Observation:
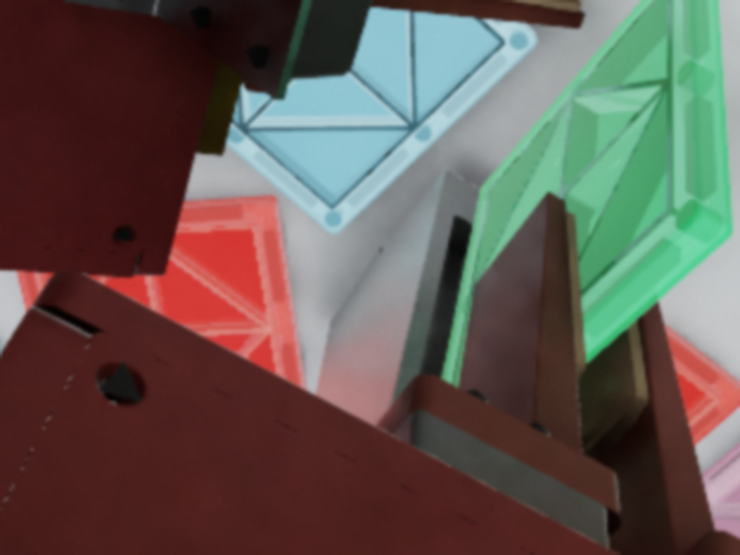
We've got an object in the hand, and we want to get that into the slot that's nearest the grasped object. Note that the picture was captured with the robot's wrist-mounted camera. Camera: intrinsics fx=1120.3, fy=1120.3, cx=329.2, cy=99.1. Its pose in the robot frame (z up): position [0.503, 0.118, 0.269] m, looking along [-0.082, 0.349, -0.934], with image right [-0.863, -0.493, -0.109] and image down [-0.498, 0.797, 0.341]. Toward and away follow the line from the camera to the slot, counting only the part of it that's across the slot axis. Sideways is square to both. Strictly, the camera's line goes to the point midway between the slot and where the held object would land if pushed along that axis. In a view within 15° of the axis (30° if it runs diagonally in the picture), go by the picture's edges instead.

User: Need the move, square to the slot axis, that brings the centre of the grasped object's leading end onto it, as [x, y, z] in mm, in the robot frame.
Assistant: [-1.6, -1.2, -4.9]

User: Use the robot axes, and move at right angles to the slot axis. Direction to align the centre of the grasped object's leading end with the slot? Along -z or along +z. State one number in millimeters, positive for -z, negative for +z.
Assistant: 4.9

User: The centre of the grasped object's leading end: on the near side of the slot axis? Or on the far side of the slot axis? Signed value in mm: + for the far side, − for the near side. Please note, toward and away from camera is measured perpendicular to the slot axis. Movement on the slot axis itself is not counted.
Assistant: -5.3

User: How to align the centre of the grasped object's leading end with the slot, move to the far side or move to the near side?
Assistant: far side

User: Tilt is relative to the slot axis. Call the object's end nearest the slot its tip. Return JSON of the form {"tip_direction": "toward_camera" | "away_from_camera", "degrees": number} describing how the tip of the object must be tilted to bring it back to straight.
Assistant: {"tip_direction": "toward_camera", "degrees": 4}

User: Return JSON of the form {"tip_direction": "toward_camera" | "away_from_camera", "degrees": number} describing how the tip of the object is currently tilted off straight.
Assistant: {"tip_direction": "away_from_camera", "degrees": 4}

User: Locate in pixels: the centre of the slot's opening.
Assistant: (447, 337)

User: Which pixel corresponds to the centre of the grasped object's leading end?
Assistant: (467, 316)

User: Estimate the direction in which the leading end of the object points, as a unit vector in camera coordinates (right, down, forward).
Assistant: [-0.43, 0.65, 0.62]

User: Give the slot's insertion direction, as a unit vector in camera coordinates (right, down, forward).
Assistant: [-0.45, 0.69, 0.57]

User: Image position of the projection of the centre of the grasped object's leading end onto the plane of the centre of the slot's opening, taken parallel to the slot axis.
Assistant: (437, 350)

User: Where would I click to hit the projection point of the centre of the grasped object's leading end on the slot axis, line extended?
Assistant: (477, 303)

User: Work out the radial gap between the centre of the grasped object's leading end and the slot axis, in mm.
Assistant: 5.3 mm
